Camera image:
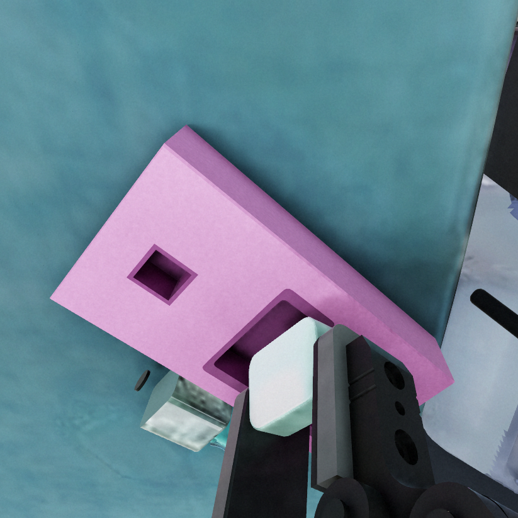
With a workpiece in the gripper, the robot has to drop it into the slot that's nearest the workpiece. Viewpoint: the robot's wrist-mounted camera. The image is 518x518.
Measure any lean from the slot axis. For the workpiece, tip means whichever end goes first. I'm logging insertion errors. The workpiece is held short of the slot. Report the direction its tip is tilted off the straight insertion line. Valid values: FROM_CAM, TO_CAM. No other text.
TO_CAM

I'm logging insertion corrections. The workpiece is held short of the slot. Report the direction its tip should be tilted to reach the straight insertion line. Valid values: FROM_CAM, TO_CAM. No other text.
FROM_CAM

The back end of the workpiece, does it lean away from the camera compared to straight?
Yes

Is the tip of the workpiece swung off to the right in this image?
No.

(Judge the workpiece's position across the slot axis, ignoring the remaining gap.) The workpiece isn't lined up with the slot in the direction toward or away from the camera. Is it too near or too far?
Too near

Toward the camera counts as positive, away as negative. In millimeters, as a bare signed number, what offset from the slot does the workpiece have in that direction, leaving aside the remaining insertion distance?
8

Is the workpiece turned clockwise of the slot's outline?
No.

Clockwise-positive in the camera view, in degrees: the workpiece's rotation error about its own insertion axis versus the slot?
-2.0°

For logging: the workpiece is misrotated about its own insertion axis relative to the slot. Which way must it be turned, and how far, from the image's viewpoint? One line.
clockwise 2.0 degrees

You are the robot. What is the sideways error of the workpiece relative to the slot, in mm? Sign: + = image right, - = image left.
+7 mm
